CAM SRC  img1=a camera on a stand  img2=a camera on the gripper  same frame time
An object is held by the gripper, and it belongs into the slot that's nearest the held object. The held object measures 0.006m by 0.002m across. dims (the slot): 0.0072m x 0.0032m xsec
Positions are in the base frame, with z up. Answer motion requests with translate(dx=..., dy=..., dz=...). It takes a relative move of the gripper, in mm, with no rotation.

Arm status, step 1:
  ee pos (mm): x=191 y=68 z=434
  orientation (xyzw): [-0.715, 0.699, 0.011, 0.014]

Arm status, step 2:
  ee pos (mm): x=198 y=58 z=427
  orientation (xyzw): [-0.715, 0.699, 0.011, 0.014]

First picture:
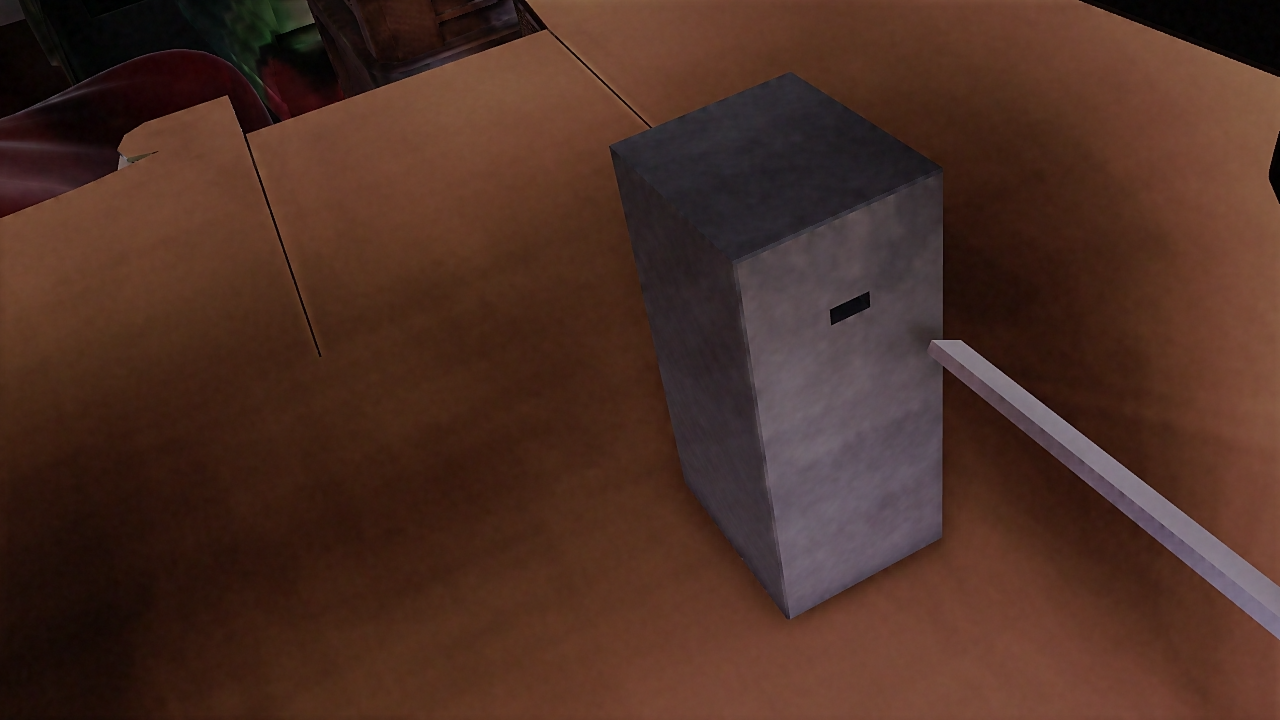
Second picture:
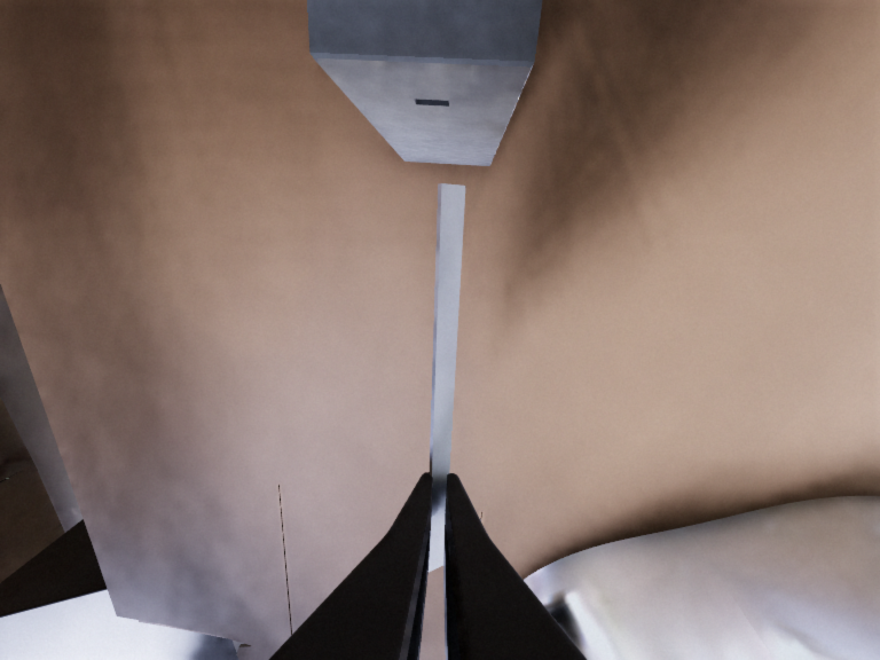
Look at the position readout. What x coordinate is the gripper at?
198

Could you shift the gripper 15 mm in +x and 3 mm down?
translate(dx=15, dy=0, dz=-3)

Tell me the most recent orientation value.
[-0.715, 0.699, 0.011, 0.014]
